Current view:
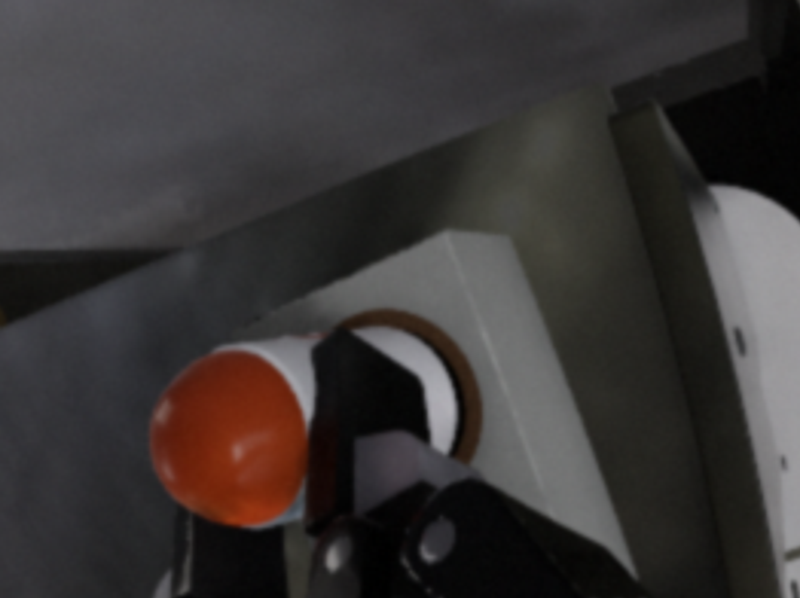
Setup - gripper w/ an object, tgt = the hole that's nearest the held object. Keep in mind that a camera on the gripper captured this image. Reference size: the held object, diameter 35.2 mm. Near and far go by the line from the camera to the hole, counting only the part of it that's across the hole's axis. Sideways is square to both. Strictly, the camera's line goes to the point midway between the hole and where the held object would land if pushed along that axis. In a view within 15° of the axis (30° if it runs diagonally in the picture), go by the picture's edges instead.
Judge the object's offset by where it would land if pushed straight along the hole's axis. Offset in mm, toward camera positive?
1.8 mm
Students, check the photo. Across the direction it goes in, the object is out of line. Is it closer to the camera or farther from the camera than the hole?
Closer
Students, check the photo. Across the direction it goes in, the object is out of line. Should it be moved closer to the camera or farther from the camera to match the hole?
Farther
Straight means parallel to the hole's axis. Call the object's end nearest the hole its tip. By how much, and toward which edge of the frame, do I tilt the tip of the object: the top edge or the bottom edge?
5° toward the top edge
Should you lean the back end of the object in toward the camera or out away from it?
toward
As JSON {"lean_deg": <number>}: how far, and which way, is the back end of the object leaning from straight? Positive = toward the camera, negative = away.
{"lean_deg": -5}
